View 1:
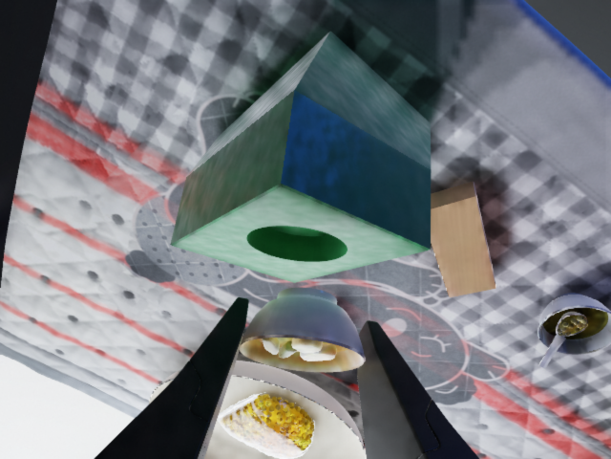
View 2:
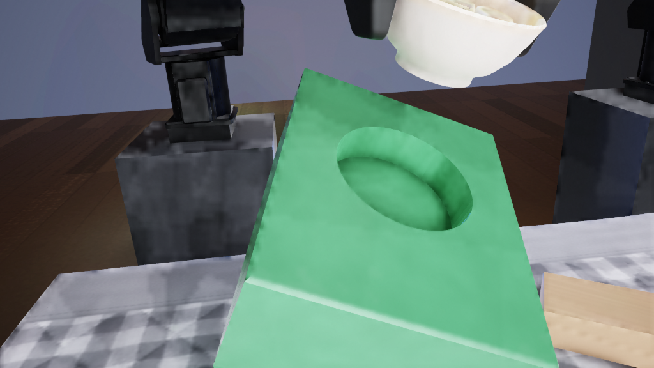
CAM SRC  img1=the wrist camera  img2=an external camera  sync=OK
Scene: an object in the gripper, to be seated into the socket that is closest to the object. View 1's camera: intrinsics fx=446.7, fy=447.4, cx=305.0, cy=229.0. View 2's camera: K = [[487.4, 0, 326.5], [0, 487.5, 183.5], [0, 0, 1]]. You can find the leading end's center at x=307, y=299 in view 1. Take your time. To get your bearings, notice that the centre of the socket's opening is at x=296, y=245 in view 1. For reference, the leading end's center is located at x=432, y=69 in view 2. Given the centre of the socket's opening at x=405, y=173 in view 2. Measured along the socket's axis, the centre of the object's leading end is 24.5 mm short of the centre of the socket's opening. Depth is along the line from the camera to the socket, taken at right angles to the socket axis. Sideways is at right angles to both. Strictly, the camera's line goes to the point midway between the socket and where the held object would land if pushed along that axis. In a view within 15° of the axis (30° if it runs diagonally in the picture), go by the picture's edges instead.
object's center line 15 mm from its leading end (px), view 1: x=302, y=341
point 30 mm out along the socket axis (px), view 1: x=287, y=319
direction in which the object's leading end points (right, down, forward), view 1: [0.10, -0.86, 0.50]
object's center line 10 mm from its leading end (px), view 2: x=447, y=33
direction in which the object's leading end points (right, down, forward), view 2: [-0.26, 0.80, 0.55]
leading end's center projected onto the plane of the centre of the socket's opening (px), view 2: x=395, y=138
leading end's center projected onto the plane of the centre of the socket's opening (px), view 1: x=314, y=235

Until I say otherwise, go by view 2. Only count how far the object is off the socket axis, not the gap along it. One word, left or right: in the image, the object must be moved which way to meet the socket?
right

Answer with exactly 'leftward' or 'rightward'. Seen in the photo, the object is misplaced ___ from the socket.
leftward

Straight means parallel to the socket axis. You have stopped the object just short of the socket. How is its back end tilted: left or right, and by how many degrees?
Left, 7°

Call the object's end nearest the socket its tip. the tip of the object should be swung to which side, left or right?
left

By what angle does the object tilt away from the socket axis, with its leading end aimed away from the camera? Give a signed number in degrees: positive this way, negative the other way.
-5

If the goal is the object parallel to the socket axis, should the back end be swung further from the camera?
no

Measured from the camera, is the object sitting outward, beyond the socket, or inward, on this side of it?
Outward

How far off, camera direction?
13.6 mm too far from the camera.
